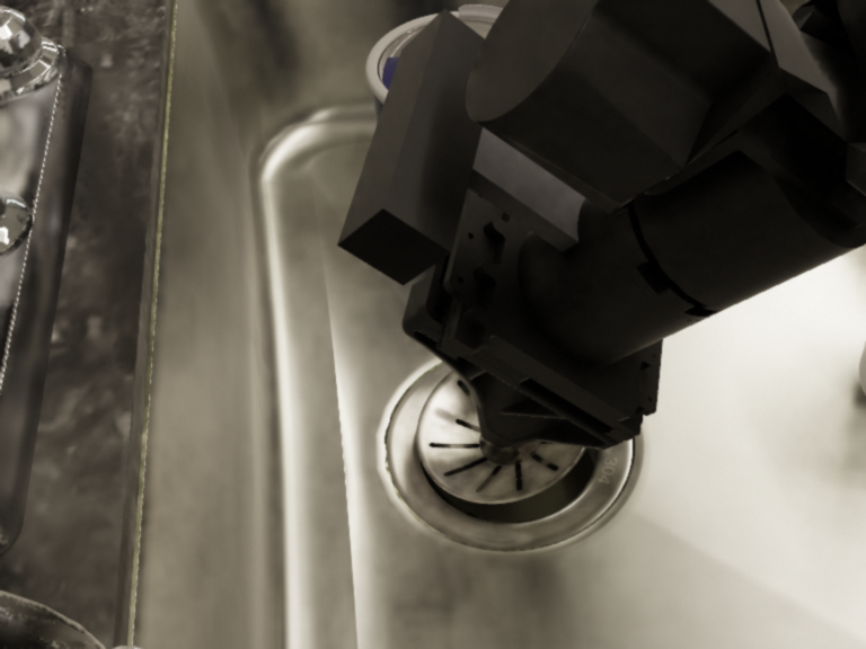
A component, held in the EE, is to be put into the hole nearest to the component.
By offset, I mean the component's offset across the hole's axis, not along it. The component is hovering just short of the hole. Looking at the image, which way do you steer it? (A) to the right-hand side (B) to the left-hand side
B

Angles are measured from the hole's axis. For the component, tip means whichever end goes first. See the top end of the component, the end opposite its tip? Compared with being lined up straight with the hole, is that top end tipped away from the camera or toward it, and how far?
Toward the camera, 2 degrees.

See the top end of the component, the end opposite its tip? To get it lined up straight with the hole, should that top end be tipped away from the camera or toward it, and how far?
Away from the camera, 2 degrees.

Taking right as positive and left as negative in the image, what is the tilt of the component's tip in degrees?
13°

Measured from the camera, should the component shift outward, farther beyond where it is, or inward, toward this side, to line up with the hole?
Outward
